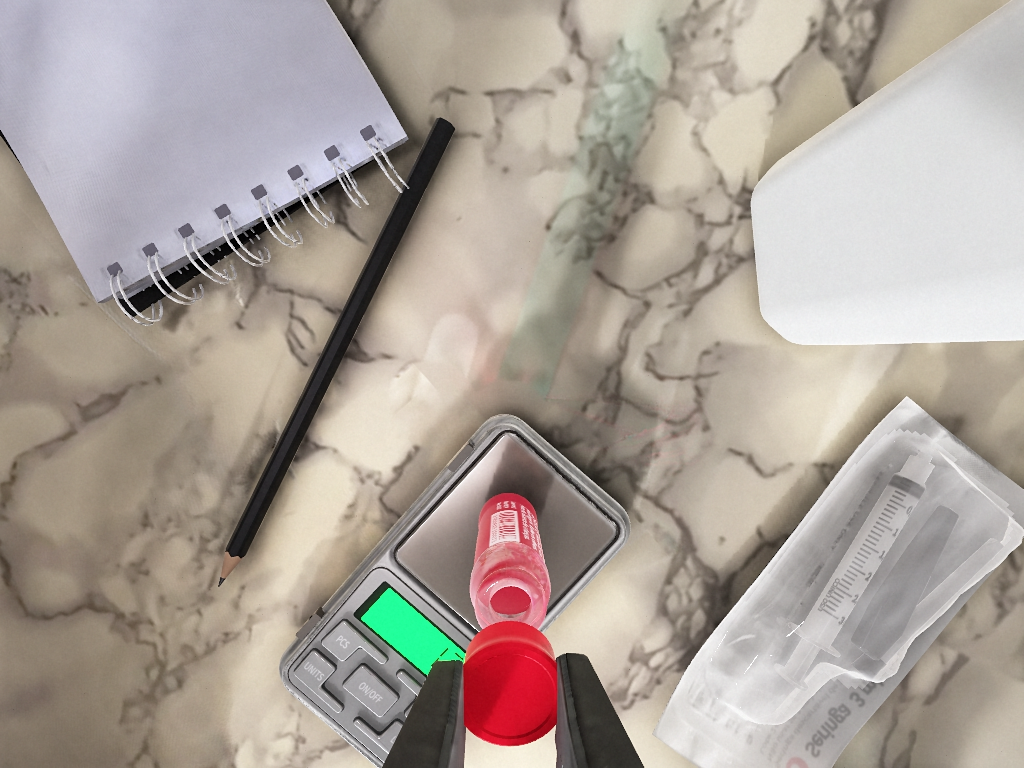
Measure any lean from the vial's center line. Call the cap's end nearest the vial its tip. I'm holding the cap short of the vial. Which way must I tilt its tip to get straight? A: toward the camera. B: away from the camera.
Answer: B
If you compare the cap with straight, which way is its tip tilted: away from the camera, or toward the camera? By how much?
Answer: Toward the camera, 3 degrees
